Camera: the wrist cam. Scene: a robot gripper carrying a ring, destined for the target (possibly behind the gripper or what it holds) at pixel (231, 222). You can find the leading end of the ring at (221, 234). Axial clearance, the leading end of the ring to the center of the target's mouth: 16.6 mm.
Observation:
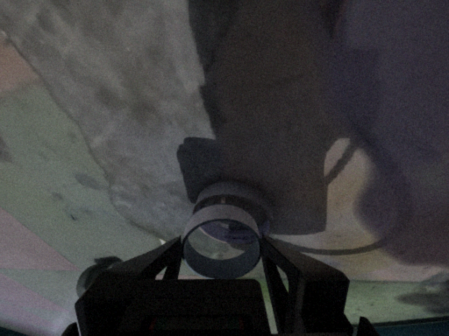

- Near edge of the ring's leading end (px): (225, 203)
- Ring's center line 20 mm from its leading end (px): (221, 252)
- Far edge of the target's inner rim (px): (227, 242)
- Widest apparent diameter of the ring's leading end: 73 px
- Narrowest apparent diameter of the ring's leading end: 58 px
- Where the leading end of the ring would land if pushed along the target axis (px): (224, 217)
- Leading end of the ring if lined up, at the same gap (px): (228, 239)
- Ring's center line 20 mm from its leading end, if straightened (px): (216, 256)
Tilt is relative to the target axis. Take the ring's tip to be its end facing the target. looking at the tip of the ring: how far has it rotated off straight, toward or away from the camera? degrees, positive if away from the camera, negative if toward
+18°
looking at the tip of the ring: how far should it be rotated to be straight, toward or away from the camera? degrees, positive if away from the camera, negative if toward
-18°
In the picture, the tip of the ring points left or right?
left
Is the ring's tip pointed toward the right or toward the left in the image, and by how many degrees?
Toward the left, 9°
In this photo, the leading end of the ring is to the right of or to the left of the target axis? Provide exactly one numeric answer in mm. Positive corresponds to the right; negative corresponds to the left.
-6.8
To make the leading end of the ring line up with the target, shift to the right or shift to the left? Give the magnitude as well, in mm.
Right, 6.8 mm
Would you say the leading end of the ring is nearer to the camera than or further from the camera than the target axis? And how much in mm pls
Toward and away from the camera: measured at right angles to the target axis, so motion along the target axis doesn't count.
Nearer, 5.2 mm
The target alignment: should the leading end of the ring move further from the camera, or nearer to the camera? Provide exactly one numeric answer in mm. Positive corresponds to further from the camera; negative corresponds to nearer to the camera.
+5.2
